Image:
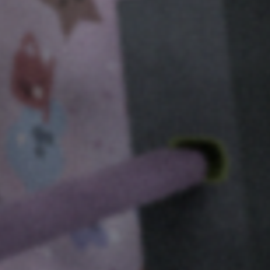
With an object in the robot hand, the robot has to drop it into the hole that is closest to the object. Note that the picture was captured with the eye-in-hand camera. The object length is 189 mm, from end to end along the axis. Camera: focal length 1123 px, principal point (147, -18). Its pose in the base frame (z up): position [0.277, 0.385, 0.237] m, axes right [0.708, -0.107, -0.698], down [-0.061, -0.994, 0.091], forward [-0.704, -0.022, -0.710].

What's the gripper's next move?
Swing the object's rear end 4.7 degrees farther from the camera, pivoting on its leading end. Shift the object 1.9 mm closer to the camera. Then push it straight in.

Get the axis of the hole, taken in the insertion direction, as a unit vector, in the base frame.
[0.00, 0.00, -1.00]

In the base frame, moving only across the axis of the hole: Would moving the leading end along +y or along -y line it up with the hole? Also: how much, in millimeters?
+y, 0.6 mm
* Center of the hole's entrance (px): (197, 159)
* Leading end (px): (186, 163)
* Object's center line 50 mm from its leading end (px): (29, 218)
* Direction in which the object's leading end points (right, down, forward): [0.63, -0.09, 0.77]
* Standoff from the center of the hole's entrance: 1.9 mm
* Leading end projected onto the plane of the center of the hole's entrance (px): (191, 161)
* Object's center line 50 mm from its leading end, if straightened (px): (15, 215)
